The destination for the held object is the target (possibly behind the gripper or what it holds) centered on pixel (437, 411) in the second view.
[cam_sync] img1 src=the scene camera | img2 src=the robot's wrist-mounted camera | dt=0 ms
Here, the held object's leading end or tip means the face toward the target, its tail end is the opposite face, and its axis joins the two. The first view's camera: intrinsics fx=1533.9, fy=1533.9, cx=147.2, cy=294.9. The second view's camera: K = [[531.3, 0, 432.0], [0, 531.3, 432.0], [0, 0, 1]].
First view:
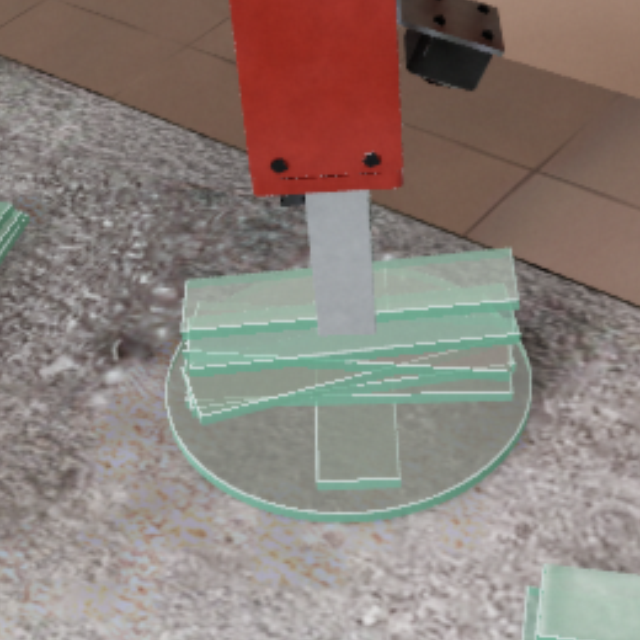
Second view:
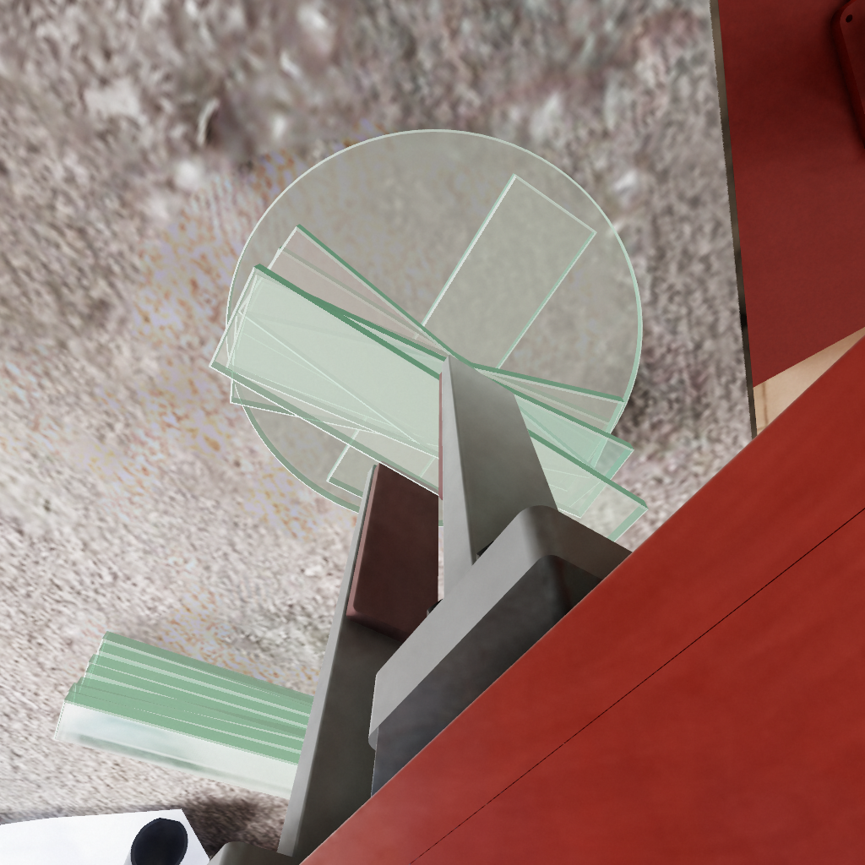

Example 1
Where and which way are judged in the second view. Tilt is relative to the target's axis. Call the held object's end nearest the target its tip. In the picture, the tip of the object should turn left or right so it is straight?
left
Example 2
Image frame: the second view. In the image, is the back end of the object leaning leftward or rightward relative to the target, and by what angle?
Leftward, 3.6°
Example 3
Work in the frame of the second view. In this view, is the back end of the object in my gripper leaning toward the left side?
Yes
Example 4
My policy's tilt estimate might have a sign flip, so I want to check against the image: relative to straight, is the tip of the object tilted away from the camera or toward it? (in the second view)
The tip is tilted away from the camera.
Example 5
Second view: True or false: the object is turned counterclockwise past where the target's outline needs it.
False
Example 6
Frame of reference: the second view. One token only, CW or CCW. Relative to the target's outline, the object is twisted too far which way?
CW
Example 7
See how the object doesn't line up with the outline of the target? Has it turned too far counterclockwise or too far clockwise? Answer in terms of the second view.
clockwise
